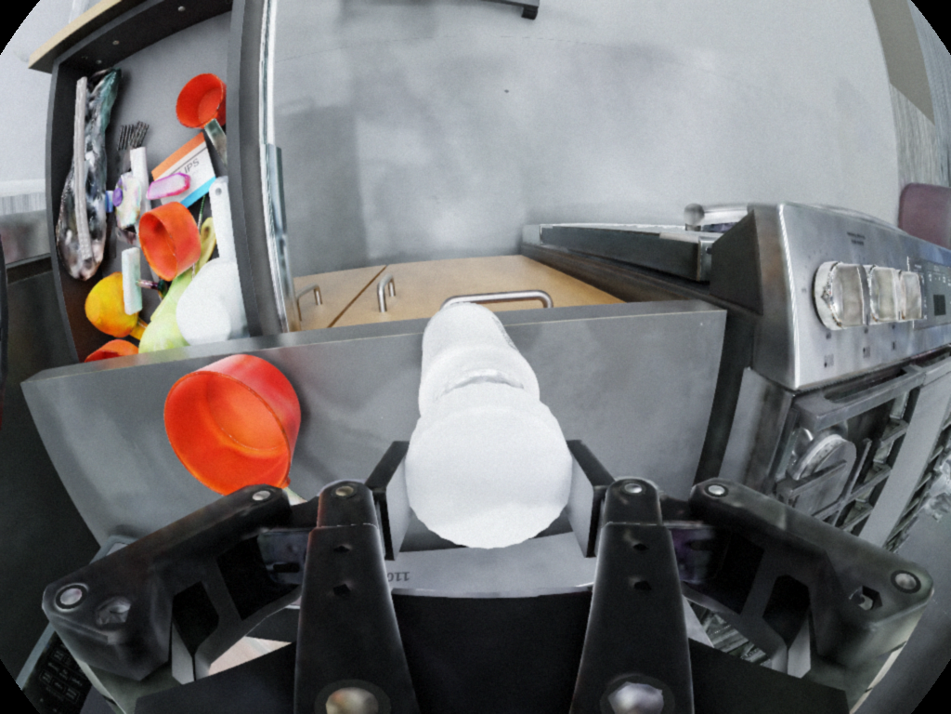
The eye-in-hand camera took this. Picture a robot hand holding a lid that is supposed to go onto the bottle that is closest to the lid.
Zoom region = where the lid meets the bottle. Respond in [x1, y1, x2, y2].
[340, 340, 560, 560]
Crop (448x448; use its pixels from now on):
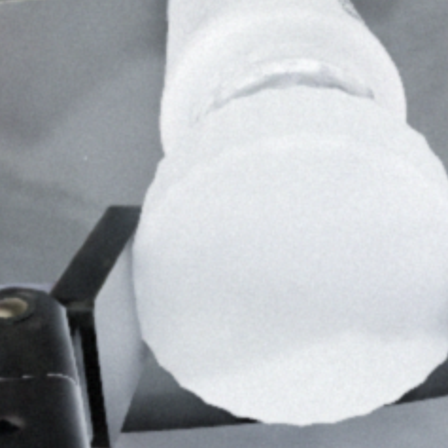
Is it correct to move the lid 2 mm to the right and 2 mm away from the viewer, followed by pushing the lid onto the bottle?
Not yet. Swing the lid's back end 5 degrees to the right and 7 degrees away from the viewer, pivoting on its leading end. Then make that move, and slide it straight on.
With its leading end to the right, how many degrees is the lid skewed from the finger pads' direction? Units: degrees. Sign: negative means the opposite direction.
-1
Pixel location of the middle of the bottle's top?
[294, 159]
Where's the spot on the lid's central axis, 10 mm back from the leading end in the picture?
[301, 266]
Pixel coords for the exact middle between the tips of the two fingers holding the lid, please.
[301, 257]
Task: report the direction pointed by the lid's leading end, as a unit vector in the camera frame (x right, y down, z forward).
[0.00, -0.25, 0.97]
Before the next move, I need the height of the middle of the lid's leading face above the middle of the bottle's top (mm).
28
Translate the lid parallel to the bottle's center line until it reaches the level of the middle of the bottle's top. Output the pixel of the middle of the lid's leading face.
[280, 153]
